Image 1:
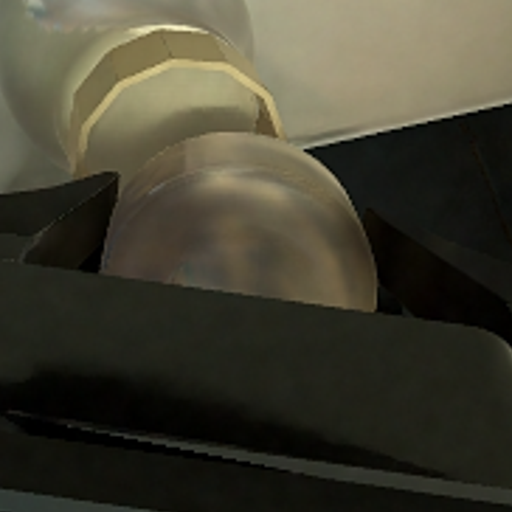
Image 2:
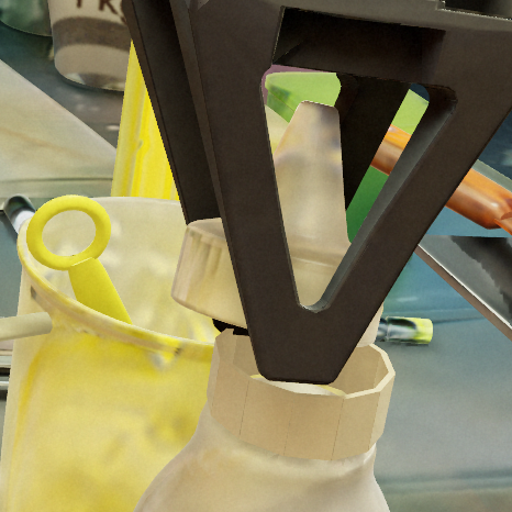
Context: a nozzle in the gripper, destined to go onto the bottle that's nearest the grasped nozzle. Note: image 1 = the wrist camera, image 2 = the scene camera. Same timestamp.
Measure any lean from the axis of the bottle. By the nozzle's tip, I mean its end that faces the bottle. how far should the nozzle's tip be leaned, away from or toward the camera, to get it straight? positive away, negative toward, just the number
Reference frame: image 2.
+17°
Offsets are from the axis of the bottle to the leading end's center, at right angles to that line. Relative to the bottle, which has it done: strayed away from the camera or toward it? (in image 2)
toward
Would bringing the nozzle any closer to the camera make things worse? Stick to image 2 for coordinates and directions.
Yes
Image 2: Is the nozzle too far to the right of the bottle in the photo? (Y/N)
N
